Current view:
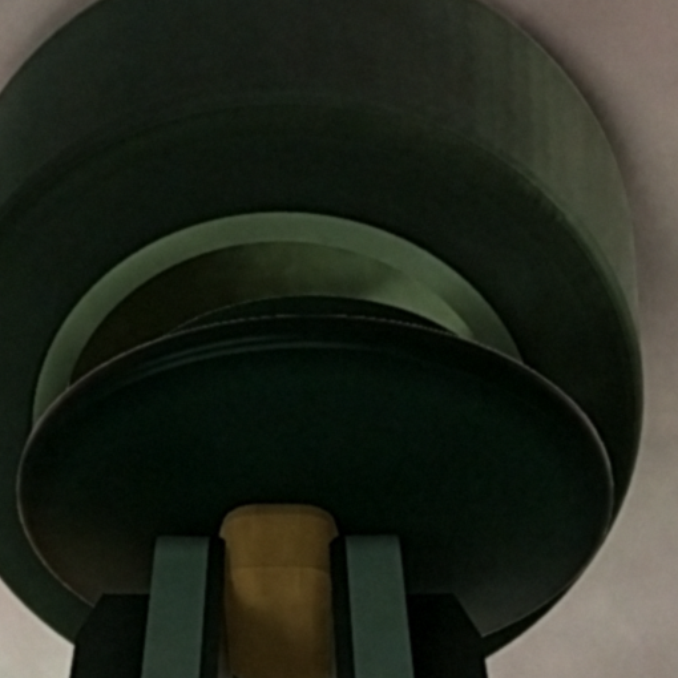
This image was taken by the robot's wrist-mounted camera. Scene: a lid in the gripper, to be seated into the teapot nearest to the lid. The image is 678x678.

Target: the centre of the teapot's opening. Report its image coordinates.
(281, 446)
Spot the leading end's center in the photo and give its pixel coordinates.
(310, 421)
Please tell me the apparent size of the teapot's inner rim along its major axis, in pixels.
445 px
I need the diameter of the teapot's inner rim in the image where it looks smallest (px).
385 px
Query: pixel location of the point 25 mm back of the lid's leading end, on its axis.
(311, 628)
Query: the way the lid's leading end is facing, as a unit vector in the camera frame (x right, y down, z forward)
[0.04, -0.75, 0.66]
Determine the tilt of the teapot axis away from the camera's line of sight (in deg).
31 deg
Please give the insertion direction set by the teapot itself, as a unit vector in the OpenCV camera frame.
[0.06, -0.42, 0.91]
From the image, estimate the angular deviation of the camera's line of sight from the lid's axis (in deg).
53 deg
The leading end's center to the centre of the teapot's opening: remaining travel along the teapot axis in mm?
11.4 mm
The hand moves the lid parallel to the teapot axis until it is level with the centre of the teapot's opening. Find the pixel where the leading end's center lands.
(310, 372)
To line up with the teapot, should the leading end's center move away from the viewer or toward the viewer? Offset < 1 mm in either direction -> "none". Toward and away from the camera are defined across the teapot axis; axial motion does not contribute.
away
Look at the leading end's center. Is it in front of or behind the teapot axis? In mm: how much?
in front, 10.0 mm
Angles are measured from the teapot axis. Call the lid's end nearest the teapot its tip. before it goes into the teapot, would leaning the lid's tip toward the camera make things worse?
yes
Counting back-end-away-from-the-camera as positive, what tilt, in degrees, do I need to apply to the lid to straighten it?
-24 degrees
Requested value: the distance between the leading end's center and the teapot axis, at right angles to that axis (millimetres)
10.5 mm
